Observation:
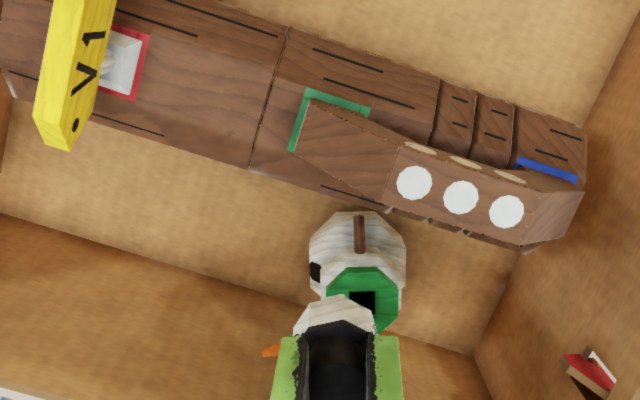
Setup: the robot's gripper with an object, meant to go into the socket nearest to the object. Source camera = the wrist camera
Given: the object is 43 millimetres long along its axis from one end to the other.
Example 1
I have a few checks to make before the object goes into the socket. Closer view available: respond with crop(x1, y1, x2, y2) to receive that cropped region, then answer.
crop(240, 240, 400, 400)
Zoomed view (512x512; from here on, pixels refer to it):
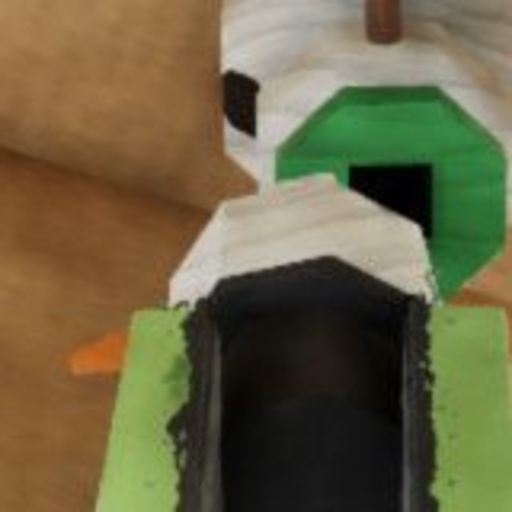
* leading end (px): [305, 199]
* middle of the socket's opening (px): [391, 207]
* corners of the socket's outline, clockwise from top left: [343, 165], [439, 163], [439, 249], [344, 251]
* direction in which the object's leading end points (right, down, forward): [0.01, -0.38, 0.93]
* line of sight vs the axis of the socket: 28°
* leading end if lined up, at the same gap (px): [396, 246]
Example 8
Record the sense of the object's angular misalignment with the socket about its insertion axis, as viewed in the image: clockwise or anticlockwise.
anticlockwise
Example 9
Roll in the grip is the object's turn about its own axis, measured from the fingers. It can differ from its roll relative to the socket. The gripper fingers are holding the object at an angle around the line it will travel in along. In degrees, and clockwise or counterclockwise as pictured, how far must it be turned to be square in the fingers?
14 degrees, clockwise
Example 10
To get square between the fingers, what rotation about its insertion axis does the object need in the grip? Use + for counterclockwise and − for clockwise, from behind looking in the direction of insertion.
-14°
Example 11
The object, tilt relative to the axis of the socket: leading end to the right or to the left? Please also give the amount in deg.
right, 1°
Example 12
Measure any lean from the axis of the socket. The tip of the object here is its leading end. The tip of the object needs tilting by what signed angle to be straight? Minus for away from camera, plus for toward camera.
-4°
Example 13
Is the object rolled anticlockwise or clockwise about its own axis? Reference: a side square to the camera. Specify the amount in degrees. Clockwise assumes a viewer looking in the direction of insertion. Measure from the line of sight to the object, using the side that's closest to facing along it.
anticlockwise, 13°
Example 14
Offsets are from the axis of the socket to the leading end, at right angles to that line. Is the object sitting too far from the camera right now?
No
